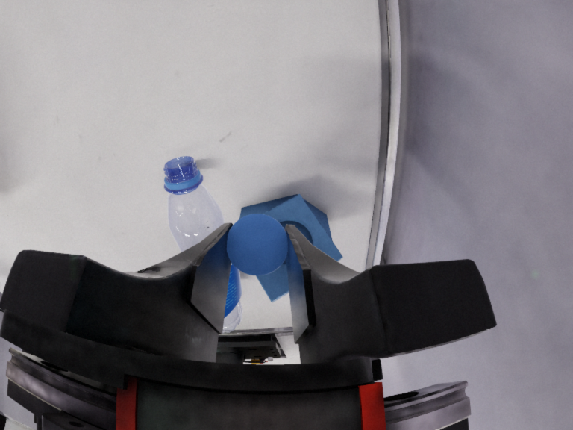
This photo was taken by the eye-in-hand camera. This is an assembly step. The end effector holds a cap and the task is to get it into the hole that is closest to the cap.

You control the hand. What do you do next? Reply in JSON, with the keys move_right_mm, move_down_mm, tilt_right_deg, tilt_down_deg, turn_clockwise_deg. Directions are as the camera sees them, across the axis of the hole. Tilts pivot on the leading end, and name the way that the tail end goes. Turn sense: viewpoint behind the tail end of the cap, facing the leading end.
{"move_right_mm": 17.9, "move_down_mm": -16.0, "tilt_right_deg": 0, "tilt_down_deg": -11, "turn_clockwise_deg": 0}
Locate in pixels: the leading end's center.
[258, 245]
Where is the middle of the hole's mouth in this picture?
[289, 240]
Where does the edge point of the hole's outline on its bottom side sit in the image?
[289, 264]
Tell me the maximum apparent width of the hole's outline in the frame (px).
50
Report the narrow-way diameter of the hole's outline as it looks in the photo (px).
47
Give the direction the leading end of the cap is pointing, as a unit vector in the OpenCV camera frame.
[-0.01, 0.19, 0.98]
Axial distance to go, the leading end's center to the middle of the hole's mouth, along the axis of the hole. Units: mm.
Can't tell exactly from this far: about 39 to 59 mm. A closer look would help.
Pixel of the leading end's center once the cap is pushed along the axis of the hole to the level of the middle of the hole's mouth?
[264, 261]
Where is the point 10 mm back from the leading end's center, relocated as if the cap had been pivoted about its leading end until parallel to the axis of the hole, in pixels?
[257, 240]
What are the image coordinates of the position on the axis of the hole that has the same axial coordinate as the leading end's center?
[291, 218]
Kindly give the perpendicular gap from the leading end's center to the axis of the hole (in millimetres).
24
